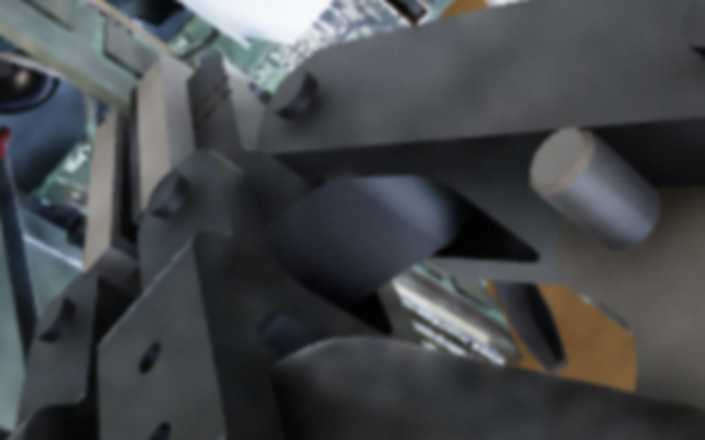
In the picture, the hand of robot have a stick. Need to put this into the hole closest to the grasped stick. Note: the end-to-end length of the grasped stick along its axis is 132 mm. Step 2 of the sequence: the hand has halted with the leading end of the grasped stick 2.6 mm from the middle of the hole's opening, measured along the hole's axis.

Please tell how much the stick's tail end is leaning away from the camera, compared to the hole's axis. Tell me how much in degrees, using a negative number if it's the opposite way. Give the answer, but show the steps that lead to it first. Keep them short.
Leading end at [496, 309]
50 mm back along its center line: [292, 173]
If it were straight, that would be at [295, 176]
The difference has a component of 4.4 px further from the camera
At about 2.8 px/mm, that's 4.4 / 2.8 = 1.6 mm
Its tail end leans asin(1.6 / 50) = 2° that way, so its leading end points nearer to the camera
Final answer: 2
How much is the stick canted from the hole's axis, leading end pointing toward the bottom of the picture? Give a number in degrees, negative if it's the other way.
0
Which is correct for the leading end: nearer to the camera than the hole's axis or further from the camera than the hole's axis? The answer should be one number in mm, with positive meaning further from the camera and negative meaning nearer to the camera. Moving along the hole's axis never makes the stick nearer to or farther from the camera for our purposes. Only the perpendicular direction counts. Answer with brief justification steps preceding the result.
Leading end at [496, 309], hole at [523, 303]
Gap along the axis ≈ 2.6 mm
Pushed straight in, it lands at [505, 314]
Its miss has a component of 8.9 px further from the camera
Scale that way ≈ 3.44 px/mm
Offset = 8.9 / 3.44 = 2.6 mm
Final answer: 2.6
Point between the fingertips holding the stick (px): [195, 150]
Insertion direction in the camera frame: [0.64, 0.48, 0.60]
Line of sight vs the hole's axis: 49 deg
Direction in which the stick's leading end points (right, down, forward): [0.65, 0.49, 0.57]
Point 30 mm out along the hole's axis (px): [414, 228]
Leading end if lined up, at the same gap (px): [514, 297]
